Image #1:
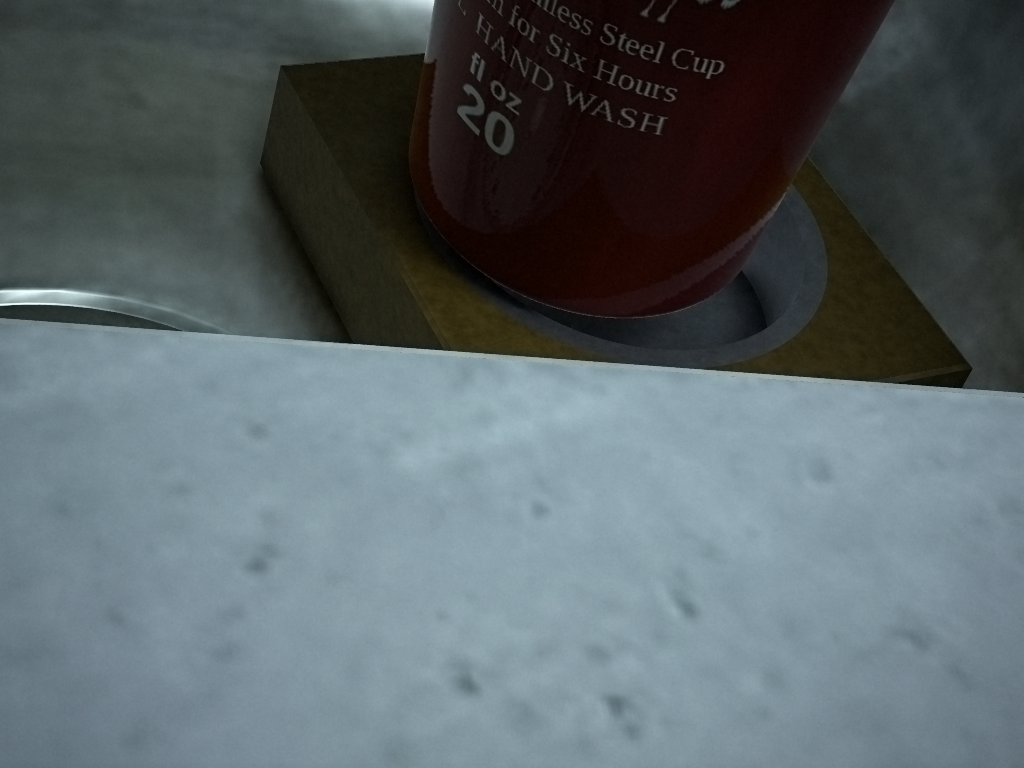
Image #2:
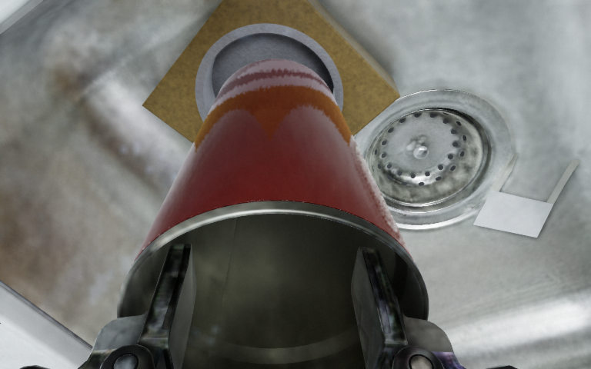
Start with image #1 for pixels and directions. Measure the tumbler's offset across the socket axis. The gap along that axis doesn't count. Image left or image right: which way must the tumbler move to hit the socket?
Image right

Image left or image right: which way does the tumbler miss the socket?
Image left

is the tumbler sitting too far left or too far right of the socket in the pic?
too far left

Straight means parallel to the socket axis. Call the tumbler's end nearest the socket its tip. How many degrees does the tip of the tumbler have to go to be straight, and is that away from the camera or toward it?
4.9°, toward the camera

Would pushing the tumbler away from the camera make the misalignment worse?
No

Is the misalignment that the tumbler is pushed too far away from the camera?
No

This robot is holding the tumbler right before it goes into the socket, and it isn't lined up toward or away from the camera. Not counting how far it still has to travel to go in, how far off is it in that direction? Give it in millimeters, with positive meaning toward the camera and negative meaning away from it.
+3 mm
